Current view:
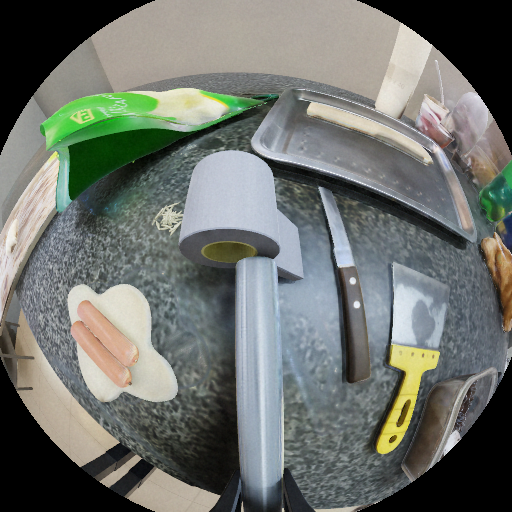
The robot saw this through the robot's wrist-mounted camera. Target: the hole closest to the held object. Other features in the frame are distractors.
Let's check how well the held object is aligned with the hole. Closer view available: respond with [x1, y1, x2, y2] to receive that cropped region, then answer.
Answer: [150, 210, 360, 420]
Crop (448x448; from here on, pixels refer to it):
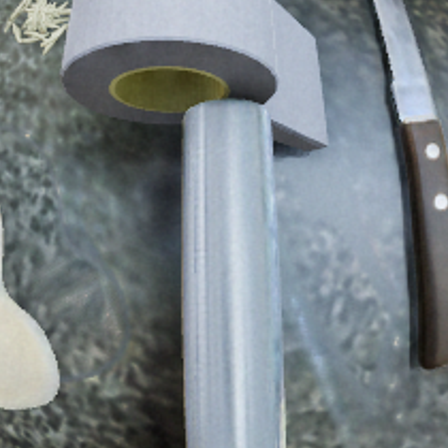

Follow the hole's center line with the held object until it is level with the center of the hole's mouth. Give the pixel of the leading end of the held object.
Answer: x=226, y=100

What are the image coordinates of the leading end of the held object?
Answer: x=226, y=117

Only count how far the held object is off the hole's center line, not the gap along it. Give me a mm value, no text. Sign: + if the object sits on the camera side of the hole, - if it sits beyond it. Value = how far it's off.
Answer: -6.3

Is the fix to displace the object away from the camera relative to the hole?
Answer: No

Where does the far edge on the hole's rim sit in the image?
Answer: x=172, y=110

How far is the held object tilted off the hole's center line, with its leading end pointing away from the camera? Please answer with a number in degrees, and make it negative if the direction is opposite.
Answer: +5

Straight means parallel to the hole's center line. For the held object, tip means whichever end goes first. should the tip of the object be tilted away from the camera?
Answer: no

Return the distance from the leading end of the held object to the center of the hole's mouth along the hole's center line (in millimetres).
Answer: 4.7 mm

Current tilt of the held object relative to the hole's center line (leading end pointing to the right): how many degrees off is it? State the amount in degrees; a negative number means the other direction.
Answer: +1

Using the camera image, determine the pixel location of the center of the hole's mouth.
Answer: x=169, y=92

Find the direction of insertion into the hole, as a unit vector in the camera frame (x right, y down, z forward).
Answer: [-0.03, -0.93, 0.36]

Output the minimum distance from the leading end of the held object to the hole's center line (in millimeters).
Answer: 16.4 mm
